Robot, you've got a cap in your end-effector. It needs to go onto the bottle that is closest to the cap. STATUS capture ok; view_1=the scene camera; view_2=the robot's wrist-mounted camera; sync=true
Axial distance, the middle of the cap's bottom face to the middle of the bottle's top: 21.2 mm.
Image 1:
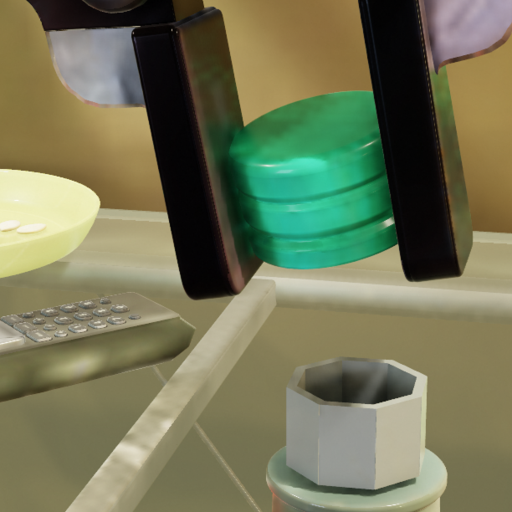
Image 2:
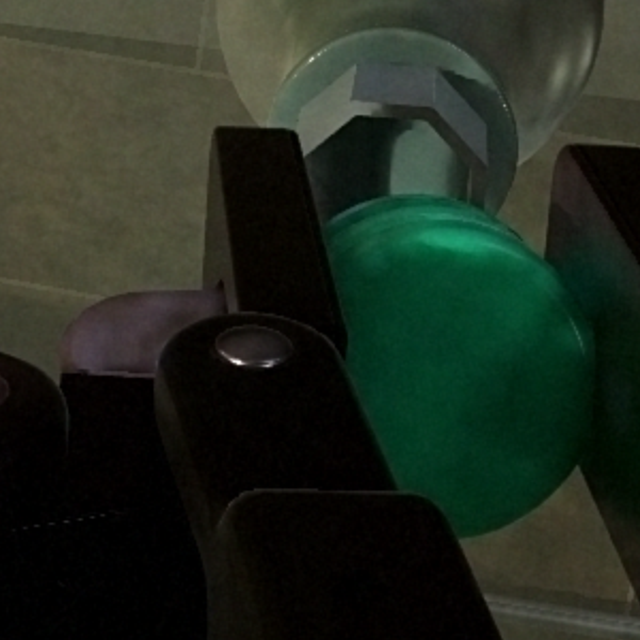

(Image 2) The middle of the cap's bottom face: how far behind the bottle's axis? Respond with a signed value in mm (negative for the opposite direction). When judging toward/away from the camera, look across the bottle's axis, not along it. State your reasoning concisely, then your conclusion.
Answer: Image 2: leading end at [410, 337], bottle at [384, 197]
Image 1: leading end at [340, 226], bottle at [357, 381]
Let g be the gap along the axis, d the offset away from image 2's camera, and s the offset to the right in image 2
s ≈ 3.5 mm
In image 2 it looks 11.6 mm out along the axis: 0.37 g + 0.93 d - 0.02 s = 11.6
In image 1 it looks 21.5 mm out along the axis: 0.93 g + 0.36 d + 0.06 s = 21.5
Solving: g = 21.3 mm, d = 4.1 mm
Final answer: 4.1

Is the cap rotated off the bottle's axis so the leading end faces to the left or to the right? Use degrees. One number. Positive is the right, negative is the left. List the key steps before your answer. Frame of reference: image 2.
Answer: Leading end at [410, 337]
10 mm back along its center line: [433, 370]
If it were straight, that would be at [406, 391]
The difference has a component of 25.6 px to the right
At about 12.48 px/mm, that's 25.6 / 12.48 = 2.1 mm
Its tail end leans asin(2.1 / 10) = 12° that way, so its leading end points to the left
Final answer: -12

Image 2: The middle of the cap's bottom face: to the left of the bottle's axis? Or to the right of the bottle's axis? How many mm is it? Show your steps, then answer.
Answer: Leading end at [410, 337], bottle at [384, 197]
Gap along the axis ≈ 21.2 mm
Pushed straight on, it lands at [417, 241]
Its miss has a component of 36.2 px to the right
Scale that way ≈ 10.49 px/mm
Offset = 36.2 / 10.49 = 3.5 mm
Final answer: Right, 3.5 mm

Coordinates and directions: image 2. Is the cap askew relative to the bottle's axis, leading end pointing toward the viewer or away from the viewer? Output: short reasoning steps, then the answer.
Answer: Leading end at [410, 337]
10 mm back along its center line: [433, 370]
If it were straight, that would be at [406, 391]
The difference has a component of 21.9 px toward the viewer
At about 11.24 px/mm, that's 21.9 / 11.24 = 1.9 mm
Its tail end leans asin(1.9 / 10) = 11° that way, so its leading end points away from the viewer
Final answer: Away
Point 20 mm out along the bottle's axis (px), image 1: [359, 244]
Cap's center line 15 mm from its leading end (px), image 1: [315, 128]
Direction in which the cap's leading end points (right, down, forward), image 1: [0.25, 0.87, 0.42]
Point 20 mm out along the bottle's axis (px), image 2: [374, 283]
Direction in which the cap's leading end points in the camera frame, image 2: [-0.07, -0.08, 0.99]
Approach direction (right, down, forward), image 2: [0.15, -0.26, 0.96]
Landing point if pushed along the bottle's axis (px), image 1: [338, 369]

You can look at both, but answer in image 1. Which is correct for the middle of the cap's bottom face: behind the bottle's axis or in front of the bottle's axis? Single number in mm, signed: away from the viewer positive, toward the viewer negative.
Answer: 4.6
